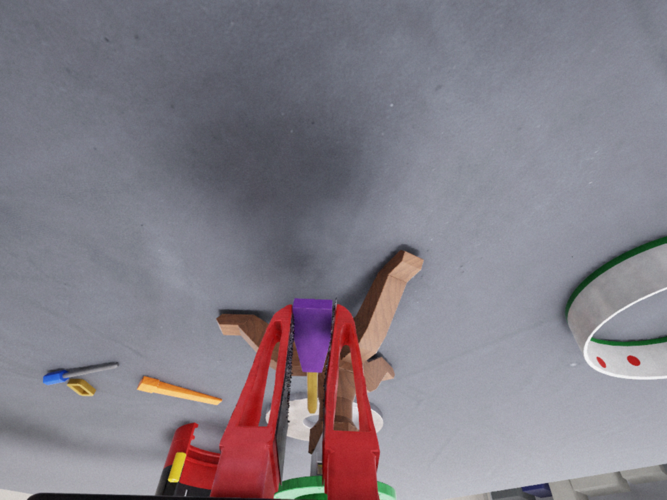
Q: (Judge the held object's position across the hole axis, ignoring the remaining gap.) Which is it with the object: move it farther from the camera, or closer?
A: Move it closer to the camera, 18.2 mm.

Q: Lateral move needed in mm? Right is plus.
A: 2.8 mm

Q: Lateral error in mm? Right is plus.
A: -2.8 mm

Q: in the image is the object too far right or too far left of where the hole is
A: too far left

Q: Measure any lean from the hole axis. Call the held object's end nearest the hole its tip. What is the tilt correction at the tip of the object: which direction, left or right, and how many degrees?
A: Right, 3°

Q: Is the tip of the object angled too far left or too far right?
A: Too far left

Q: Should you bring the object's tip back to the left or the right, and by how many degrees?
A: The right, 3°

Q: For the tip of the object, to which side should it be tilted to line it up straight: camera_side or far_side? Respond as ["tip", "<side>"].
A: ["tip", "far_side"]

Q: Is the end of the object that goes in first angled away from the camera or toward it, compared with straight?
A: toward
